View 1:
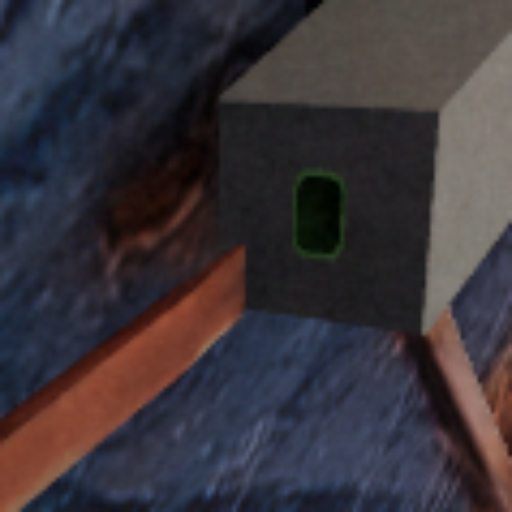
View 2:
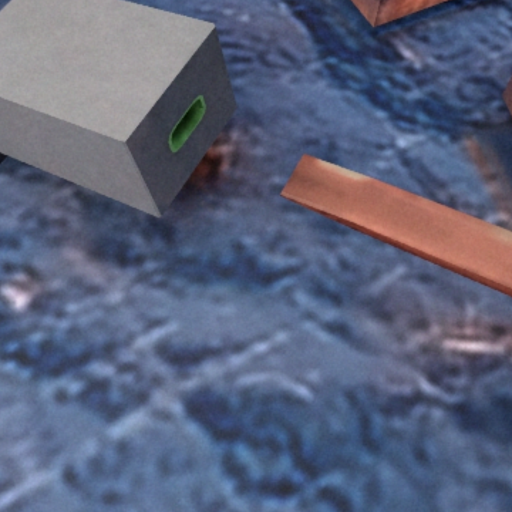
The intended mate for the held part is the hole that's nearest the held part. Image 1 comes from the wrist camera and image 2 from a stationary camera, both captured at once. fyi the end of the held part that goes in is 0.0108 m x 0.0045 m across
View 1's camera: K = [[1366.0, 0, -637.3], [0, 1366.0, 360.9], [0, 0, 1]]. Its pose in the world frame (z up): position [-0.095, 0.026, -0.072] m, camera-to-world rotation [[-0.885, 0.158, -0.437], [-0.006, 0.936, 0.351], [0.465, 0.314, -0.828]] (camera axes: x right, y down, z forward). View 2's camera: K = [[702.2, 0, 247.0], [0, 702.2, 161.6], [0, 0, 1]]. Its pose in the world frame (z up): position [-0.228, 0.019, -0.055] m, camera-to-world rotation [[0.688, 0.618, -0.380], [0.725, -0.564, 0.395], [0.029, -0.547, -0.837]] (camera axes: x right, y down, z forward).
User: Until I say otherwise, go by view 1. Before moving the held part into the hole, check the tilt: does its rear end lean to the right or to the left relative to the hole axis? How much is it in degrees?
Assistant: 6.6° left
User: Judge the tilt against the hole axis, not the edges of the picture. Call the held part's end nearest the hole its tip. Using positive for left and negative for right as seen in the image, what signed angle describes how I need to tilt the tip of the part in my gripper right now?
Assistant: 6.6°
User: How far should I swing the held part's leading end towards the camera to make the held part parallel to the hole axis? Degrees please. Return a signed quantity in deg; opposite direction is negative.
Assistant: -5.0
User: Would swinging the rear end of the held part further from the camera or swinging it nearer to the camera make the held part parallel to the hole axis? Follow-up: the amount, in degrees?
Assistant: 5.0° nearer
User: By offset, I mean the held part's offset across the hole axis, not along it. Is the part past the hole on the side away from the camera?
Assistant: No
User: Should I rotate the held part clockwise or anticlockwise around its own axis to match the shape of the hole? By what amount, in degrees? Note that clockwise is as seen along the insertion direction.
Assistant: 1.4° anticlockwise
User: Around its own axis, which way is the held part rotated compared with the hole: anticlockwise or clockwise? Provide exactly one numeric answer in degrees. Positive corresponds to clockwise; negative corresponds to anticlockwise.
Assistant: 1.4
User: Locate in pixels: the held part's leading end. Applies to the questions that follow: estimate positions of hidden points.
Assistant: (241, 280)
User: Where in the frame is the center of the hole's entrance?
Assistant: (318, 215)
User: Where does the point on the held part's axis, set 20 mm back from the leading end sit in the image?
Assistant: (146, 352)
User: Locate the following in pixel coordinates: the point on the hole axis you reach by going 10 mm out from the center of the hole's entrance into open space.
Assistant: (289, 247)
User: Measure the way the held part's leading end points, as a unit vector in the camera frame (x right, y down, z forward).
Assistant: [0.81, -0.46, 0.36]
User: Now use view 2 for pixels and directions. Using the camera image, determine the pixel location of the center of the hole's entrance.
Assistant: (187, 123)
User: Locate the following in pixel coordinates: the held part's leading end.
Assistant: (292, 174)
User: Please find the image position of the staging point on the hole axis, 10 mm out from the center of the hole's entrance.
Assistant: (228, 137)
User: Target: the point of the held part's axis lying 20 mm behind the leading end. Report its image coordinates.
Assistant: (391, 216)
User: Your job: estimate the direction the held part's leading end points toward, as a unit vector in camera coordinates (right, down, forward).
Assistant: [-0.88, -0.37, 0.29]
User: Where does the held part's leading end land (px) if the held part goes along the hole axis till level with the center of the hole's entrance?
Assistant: (178, 135)
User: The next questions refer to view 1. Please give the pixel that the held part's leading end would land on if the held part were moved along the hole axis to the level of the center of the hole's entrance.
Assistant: (322, 192)
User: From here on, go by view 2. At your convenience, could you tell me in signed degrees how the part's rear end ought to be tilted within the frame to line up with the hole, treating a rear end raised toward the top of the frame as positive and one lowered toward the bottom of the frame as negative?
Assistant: +3.7°
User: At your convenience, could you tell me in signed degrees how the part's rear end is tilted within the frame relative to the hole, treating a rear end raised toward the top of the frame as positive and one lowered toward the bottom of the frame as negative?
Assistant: -3.7°
